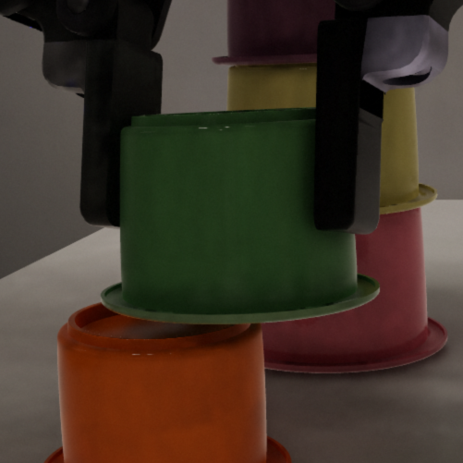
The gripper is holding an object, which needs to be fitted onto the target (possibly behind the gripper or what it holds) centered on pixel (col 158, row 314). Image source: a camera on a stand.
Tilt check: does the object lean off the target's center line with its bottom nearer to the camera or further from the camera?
Nearer
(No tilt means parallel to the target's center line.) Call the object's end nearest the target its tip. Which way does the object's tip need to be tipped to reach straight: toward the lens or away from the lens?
Away from the lens, by 3°.
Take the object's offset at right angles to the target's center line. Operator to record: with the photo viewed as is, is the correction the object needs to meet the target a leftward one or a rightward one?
Leftward
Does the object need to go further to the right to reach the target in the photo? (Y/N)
N
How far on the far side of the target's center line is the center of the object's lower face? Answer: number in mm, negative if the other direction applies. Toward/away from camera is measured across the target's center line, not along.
-2
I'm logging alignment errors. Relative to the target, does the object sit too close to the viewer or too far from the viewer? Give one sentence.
It sits too close to the viewer.
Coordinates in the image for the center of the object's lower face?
[239, 297]
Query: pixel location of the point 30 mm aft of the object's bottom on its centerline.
[232, 146]
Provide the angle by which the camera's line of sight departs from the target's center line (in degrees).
76 deg
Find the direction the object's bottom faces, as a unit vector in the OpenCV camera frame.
[0.05, 1.00, 0.07]
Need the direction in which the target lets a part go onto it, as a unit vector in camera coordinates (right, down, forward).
[0.05, 0.99, 0.12]
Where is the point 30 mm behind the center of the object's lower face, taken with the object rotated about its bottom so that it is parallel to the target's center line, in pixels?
[233, 147]
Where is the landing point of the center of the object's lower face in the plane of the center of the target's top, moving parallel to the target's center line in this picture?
[240, 313]
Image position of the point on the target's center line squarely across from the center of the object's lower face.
[158, 298]
